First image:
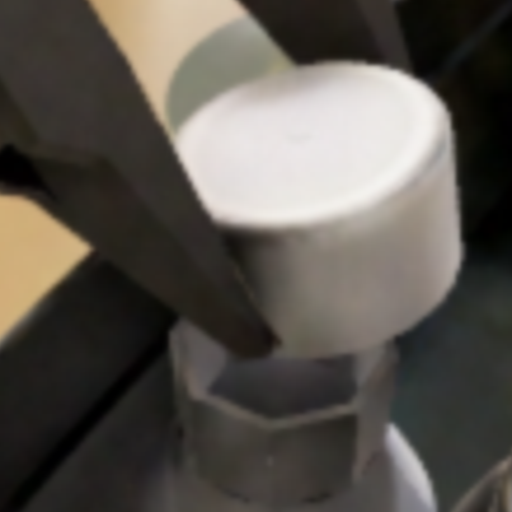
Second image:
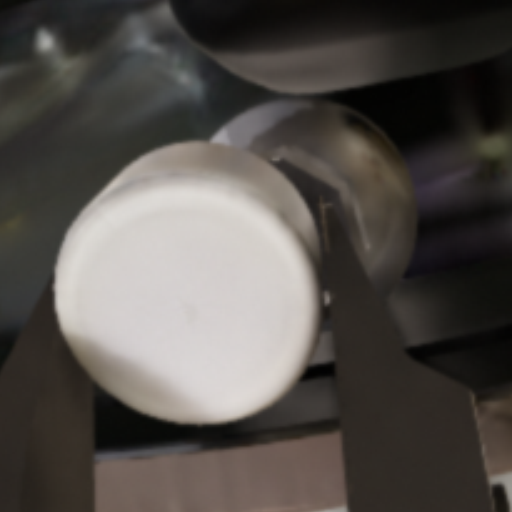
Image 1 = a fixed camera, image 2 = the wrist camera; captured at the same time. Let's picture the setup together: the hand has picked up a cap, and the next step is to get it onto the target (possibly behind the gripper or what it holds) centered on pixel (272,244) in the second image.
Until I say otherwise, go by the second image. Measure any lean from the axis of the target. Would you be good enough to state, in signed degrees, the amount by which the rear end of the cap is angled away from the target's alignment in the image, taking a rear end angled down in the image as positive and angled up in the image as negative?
+11°
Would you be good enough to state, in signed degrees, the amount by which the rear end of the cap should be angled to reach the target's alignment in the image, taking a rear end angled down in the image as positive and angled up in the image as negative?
-11°
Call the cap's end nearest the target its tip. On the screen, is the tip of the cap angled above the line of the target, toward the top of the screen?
Yes
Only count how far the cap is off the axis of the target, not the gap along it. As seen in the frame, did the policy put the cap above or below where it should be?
Below
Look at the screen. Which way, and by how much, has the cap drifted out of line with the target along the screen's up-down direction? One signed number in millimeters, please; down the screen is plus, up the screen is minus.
+1 mm
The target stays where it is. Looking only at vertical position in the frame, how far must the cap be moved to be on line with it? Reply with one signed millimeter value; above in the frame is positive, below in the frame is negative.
+1 mm
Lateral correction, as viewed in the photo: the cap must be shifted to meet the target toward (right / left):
Right
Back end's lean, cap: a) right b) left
a
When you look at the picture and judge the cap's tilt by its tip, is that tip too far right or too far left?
The tip is too far left.
